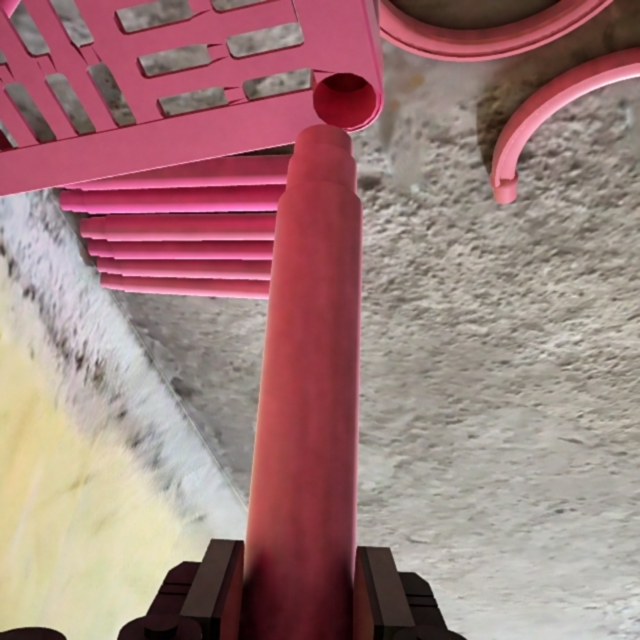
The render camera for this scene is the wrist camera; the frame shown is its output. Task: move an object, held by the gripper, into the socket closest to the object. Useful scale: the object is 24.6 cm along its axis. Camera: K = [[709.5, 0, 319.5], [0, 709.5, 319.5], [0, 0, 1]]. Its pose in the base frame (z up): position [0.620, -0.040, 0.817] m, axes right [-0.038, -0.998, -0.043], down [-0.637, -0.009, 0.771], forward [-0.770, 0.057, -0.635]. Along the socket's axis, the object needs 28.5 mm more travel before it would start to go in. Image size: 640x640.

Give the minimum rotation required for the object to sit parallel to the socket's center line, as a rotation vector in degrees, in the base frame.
[1, 10, 0]
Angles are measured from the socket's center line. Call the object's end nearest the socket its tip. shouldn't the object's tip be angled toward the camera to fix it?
no
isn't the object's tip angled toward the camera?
yes
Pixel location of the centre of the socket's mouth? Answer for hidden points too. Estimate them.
(344, 101)
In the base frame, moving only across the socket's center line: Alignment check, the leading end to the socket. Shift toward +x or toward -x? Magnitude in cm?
-x, 0.32 cm
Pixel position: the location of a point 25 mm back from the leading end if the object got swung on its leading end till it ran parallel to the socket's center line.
(320, 199)
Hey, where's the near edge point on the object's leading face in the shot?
(324, 124)
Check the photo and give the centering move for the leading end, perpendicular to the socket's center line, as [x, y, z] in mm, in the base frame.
[-3.2, -5.6, 0.0]
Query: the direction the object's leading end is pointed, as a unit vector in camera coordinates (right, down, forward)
[0.05, -0.87, 0.49]
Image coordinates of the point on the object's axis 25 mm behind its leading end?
(320, 210)
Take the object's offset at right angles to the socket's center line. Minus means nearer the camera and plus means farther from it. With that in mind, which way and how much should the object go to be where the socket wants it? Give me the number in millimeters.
+2.8 mm
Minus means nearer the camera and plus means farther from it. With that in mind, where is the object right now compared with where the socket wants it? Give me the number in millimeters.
-2.8 mm
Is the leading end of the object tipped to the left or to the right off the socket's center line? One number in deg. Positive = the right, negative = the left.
0
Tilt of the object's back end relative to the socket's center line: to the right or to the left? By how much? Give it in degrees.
0 deg
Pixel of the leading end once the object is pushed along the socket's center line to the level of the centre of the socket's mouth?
(327, 92)
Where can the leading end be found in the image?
(324, 145)
